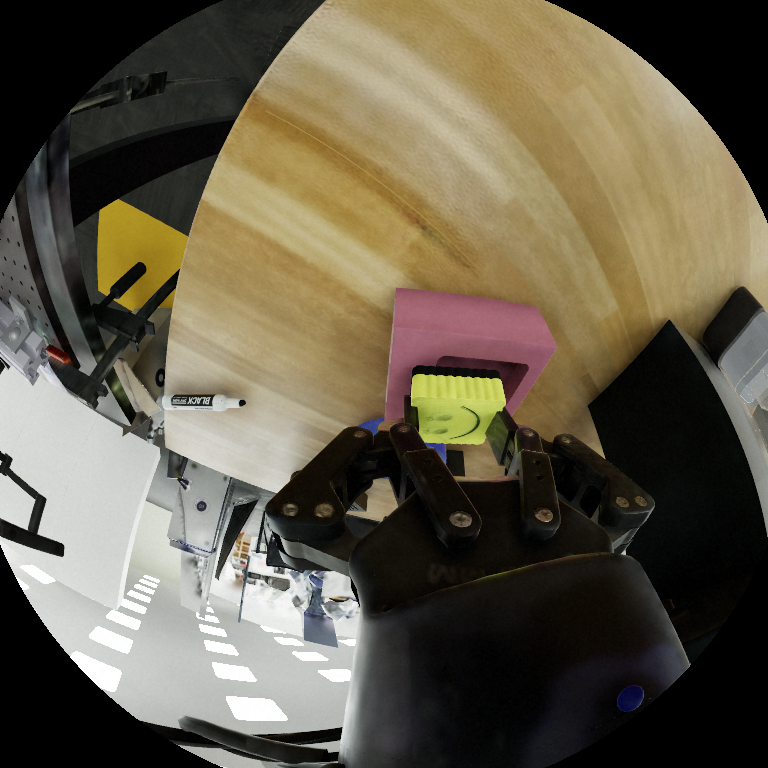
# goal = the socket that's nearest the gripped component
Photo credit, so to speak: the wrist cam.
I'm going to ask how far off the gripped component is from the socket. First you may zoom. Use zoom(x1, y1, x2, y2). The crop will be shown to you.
zoom(350, 290, 580, 520)
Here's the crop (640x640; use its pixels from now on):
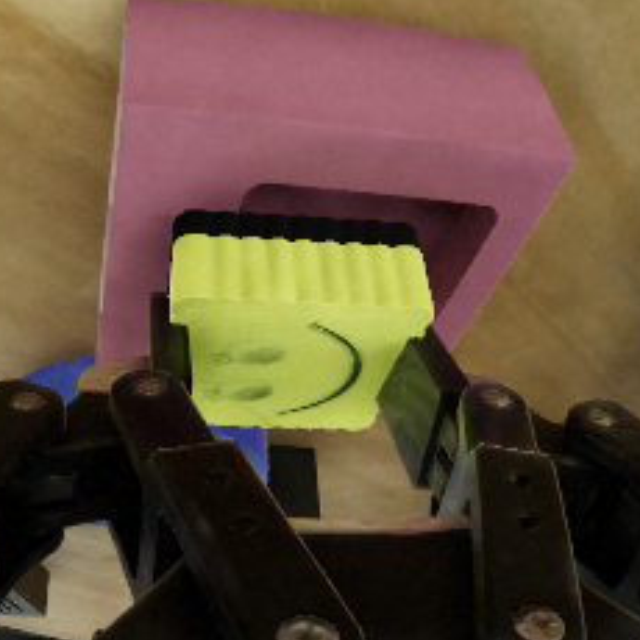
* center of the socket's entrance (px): (344, 280)
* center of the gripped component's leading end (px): (280, 290)
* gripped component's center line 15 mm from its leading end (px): (284, 347)
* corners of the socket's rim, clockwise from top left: (247, 180), (505, 207), (413, 354), (201, 342)
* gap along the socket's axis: 1.4 mm
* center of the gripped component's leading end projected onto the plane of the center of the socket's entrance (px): (280, 285)
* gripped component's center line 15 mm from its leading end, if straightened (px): (286, 347)

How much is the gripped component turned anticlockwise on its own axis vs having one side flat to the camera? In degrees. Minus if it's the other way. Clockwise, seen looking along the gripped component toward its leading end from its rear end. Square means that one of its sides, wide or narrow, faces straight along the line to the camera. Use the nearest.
-12
